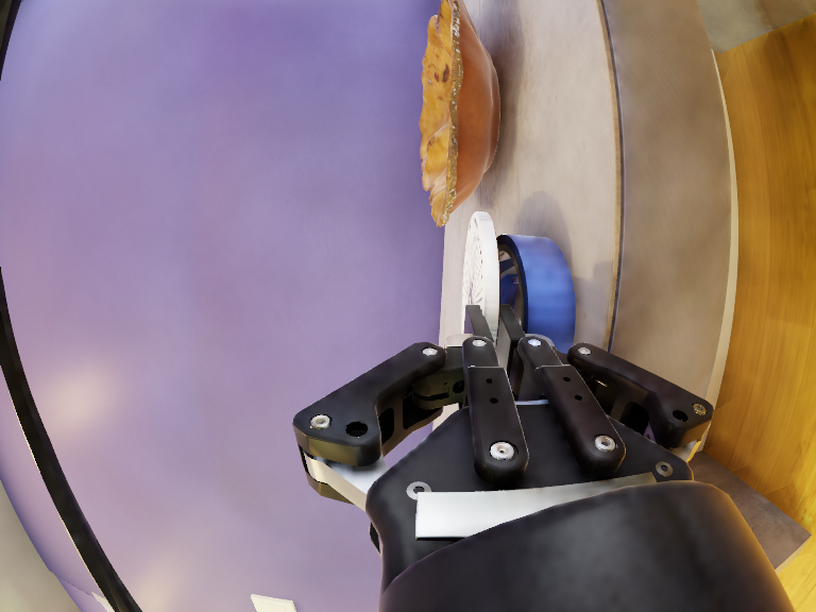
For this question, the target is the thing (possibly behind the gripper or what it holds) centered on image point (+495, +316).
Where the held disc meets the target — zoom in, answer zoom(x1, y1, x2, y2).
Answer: zoom(360, 140, 680, 460)
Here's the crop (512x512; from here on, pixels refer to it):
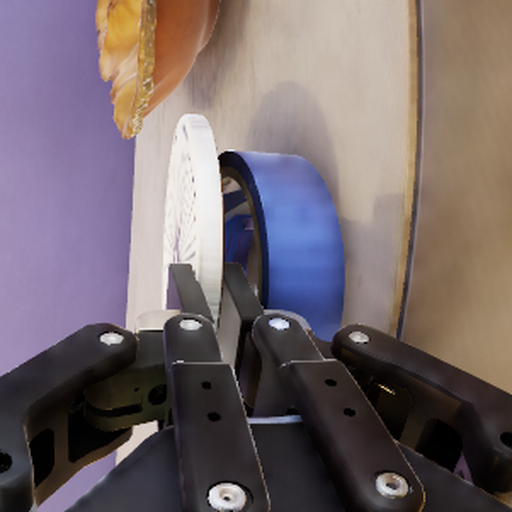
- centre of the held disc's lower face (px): (197, 259)
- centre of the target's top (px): (217, 282)
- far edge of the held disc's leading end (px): (179, 260)
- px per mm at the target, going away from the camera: 0.8
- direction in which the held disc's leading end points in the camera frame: [1.00, 0.03, -0.06]
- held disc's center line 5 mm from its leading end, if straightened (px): (184, 258)
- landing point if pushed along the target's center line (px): (214, 259)
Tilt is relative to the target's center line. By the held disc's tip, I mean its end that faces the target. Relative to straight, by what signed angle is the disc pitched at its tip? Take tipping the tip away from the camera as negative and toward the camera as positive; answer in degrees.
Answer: +7°
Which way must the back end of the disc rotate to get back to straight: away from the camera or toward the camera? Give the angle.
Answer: Toward the camera, 7°
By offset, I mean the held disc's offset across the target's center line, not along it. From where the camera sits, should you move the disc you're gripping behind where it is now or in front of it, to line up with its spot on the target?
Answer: In front
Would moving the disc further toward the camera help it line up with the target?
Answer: Yes
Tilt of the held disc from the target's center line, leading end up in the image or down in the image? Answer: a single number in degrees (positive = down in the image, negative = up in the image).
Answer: 0
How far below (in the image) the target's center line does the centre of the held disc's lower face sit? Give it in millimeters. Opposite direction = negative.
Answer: -8.1
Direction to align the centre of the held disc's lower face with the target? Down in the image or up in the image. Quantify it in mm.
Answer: down, 8.1 mm
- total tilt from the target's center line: 7°
